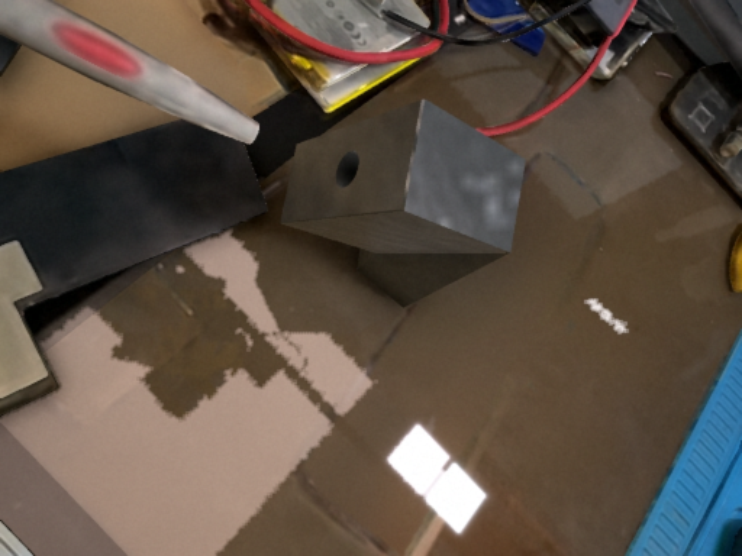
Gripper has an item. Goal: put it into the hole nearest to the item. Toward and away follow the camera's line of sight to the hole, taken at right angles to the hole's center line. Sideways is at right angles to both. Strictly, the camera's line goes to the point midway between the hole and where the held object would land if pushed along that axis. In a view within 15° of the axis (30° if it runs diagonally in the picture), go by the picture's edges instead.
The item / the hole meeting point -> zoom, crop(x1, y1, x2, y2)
crop(40, 0, 400, 360)
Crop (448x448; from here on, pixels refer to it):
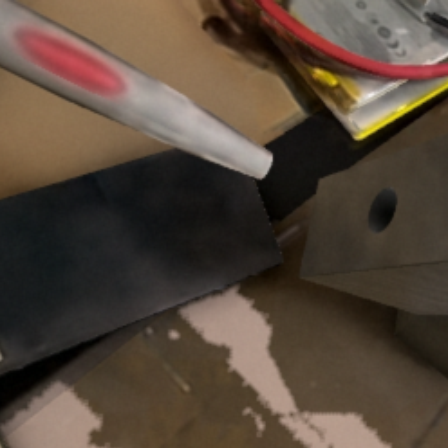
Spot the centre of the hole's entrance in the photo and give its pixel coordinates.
(382, 210)
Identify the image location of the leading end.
(265, 165)
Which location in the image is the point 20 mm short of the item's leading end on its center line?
(171, 118)
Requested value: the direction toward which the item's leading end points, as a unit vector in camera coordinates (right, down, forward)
[0.74, 0.28, 0.61]
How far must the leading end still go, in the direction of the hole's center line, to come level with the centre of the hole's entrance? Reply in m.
0.028 m
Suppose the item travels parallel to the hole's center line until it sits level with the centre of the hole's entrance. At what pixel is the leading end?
(372, 210)
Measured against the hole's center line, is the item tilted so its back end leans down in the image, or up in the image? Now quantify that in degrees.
4° up
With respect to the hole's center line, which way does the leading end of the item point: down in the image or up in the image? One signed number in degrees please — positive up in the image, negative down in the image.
-4
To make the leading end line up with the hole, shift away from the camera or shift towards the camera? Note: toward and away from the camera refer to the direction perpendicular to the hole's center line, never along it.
Towards
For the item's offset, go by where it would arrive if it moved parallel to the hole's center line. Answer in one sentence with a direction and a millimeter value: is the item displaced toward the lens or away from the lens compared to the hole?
It is displaced 4 mm away from the lens.
